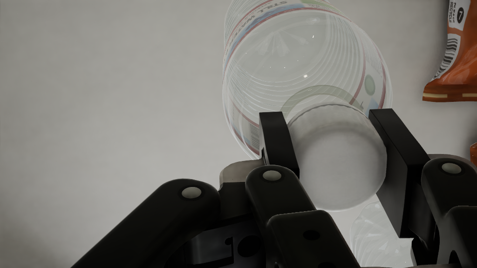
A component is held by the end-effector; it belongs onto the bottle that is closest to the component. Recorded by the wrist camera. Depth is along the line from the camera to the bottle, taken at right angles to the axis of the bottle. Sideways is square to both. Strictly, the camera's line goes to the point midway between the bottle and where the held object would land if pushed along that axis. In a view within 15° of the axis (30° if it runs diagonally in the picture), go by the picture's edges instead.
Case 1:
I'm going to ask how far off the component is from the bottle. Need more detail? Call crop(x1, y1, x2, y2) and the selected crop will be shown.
crop(210, 20, 420, 230)
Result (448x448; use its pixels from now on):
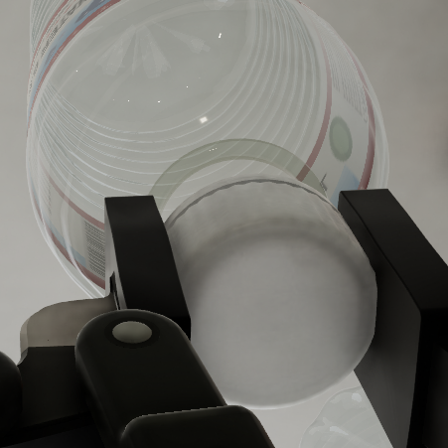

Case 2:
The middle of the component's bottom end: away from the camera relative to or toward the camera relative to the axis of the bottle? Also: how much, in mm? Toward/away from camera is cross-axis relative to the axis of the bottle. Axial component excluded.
Toward, 2 mm

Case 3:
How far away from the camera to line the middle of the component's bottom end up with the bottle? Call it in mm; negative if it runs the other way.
2
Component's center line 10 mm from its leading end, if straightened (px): [264, 300]
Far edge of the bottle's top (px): [271, 314]
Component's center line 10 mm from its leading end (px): [264, 301]
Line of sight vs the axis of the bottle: 23.1 degrees
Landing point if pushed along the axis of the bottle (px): [231, 224]
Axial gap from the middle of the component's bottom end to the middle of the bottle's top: 18 mm
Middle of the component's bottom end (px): [251, 270]
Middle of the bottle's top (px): [236, 234]
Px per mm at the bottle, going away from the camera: 6.0
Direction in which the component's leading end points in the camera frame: [-0.03, -0.38, 0.92]
